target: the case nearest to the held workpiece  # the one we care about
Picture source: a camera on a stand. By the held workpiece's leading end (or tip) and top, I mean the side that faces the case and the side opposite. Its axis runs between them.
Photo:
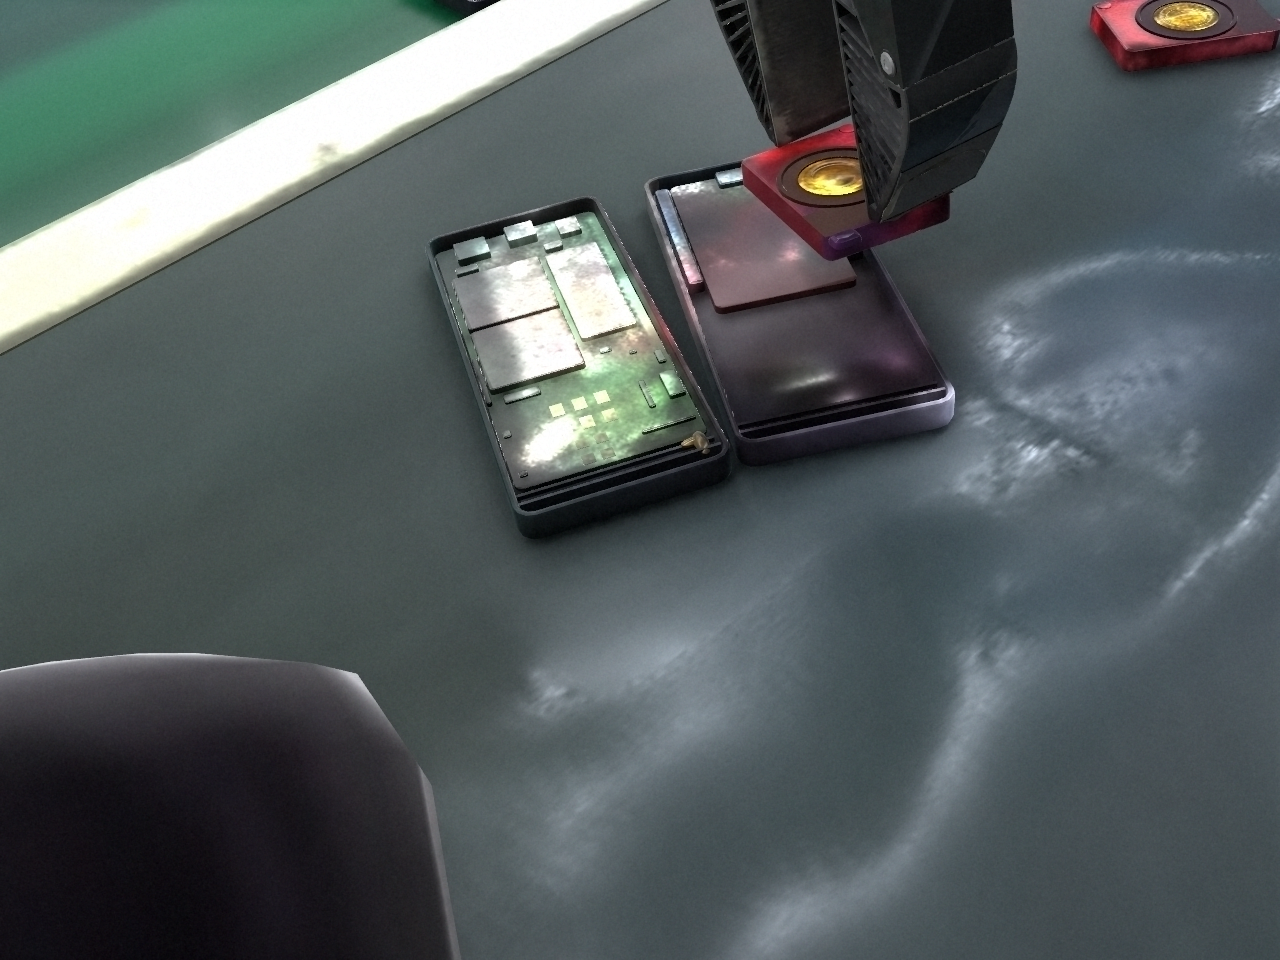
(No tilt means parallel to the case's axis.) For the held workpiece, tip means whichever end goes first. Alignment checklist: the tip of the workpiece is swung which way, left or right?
right

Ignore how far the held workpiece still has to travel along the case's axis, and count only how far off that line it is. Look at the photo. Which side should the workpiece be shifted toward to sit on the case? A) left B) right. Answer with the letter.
A

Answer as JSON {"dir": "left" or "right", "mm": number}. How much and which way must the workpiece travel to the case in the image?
{"dir": "left", "mm": 15.2}

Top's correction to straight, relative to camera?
4° toward the camera.

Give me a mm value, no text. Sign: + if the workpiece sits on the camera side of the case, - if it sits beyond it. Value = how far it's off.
-7.4

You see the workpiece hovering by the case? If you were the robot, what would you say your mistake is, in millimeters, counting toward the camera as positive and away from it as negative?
-7.4 mm

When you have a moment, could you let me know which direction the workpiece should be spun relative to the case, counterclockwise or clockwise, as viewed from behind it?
Clockwise

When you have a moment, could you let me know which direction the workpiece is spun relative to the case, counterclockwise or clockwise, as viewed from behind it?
Counterclockwise
